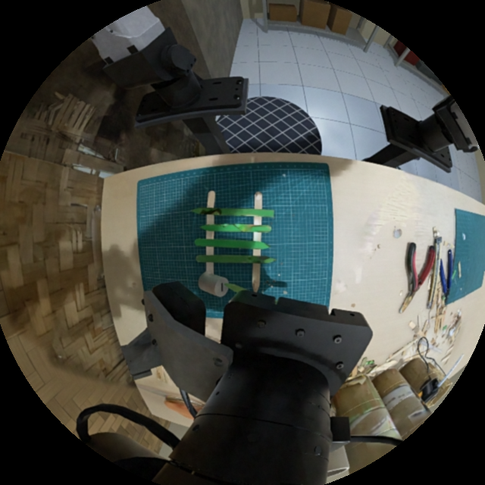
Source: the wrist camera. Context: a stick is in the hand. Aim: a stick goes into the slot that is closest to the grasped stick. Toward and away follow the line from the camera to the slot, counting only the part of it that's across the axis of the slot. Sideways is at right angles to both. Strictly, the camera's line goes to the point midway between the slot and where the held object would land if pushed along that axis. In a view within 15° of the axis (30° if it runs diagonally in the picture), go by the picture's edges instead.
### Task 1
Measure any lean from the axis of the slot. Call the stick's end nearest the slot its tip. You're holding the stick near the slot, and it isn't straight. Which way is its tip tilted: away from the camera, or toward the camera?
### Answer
toward
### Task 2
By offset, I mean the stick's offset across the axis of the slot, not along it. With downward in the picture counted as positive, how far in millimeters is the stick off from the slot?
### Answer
-4.8 mm
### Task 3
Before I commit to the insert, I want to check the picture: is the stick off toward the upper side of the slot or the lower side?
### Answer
It's off toward the upper side in the picture.
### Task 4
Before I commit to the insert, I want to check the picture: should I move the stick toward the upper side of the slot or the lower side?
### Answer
Move it toward the lower side in the picture.
